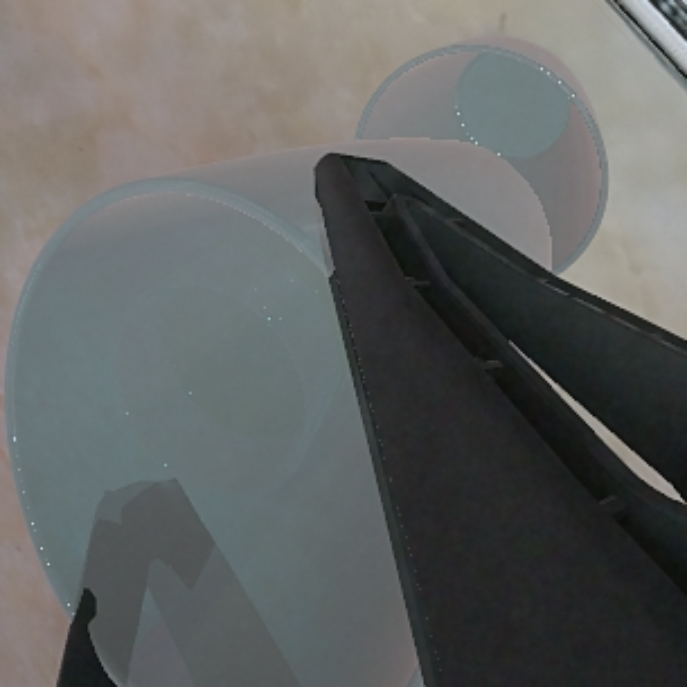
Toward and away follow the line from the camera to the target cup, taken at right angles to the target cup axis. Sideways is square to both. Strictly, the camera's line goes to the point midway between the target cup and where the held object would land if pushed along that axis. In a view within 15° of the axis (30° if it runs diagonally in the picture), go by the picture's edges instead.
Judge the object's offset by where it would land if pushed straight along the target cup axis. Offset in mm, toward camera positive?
-16.3 mm
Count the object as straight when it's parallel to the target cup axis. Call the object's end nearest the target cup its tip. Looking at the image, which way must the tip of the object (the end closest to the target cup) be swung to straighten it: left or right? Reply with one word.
left
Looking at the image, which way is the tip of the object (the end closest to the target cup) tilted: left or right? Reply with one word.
right
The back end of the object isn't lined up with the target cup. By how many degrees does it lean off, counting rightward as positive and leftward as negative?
-10.0°
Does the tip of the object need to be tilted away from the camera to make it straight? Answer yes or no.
no
